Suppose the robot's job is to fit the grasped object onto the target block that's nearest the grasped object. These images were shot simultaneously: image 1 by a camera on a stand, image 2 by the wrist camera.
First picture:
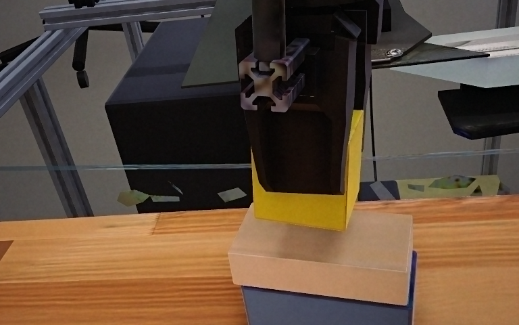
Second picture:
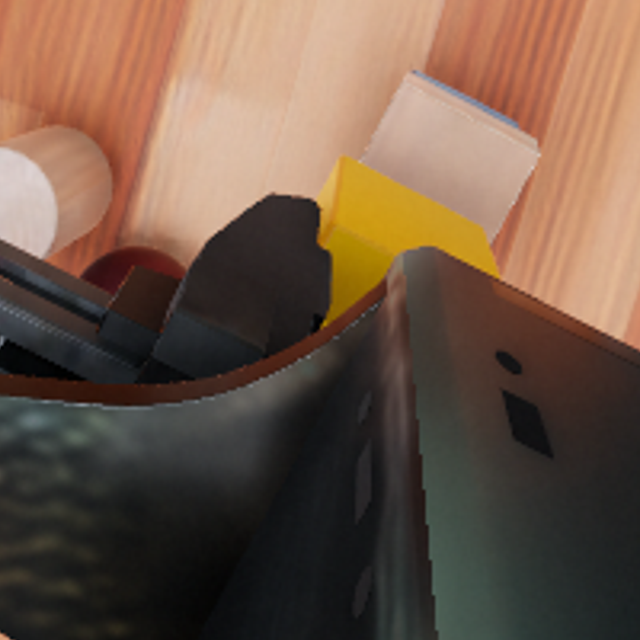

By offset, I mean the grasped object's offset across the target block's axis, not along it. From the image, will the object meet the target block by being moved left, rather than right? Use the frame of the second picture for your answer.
No

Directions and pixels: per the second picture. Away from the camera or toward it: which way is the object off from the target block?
toward

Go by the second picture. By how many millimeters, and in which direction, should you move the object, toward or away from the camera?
2.9 mm away from the camera

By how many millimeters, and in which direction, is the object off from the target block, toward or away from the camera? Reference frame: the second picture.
2.9 mm toward the camera

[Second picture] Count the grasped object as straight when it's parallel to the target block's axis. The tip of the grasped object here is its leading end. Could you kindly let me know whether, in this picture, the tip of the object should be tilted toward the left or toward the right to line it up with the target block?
The tip should be tilted toward the right.

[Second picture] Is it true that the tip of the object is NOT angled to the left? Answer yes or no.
no

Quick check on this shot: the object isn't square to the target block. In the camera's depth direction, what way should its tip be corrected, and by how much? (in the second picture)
Away from the camera, 5°
